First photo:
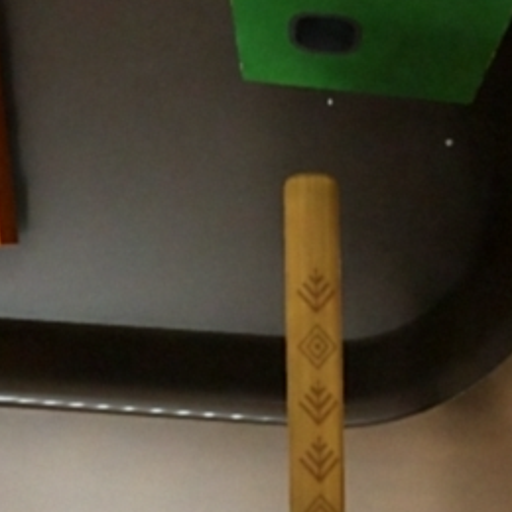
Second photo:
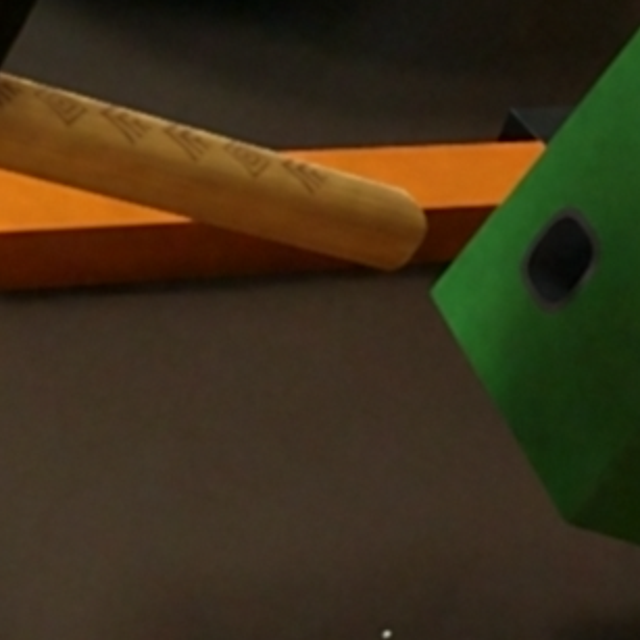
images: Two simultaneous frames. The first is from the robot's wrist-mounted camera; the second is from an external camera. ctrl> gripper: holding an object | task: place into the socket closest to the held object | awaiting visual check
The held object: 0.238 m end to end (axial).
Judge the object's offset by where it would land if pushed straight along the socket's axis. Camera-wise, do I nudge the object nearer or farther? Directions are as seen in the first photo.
nearer

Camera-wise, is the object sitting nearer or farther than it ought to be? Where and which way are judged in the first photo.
farther

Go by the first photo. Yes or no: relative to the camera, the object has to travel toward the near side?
Yes

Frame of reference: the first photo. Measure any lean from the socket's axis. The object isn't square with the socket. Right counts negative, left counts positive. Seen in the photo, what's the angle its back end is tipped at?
-7°
